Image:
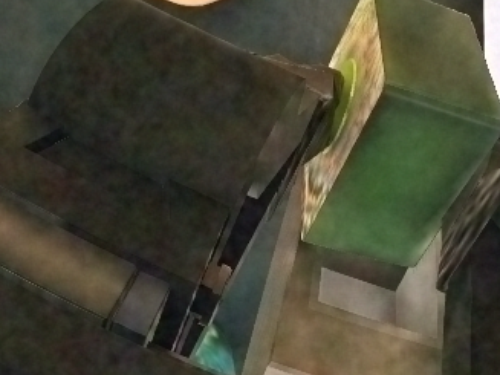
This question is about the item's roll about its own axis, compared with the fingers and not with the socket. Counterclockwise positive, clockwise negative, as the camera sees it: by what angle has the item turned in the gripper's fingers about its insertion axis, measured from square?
12°
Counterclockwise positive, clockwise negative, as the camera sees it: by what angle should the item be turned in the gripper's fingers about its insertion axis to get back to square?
-12°
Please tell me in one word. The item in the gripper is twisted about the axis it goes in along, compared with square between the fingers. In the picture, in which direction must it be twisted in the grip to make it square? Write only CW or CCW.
CW
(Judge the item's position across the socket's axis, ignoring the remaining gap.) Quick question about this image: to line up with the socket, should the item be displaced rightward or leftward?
It should be displaced rightward.
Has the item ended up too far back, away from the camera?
Yes
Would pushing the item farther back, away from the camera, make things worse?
Yes
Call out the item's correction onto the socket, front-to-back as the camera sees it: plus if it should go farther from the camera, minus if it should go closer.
-4 mm
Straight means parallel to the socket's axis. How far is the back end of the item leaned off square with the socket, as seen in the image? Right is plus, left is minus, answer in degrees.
4°
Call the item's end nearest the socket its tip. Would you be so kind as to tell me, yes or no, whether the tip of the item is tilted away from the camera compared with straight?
Yes
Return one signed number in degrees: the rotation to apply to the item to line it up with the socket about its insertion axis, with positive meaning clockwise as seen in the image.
10
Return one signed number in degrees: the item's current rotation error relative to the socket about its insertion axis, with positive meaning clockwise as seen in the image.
-10
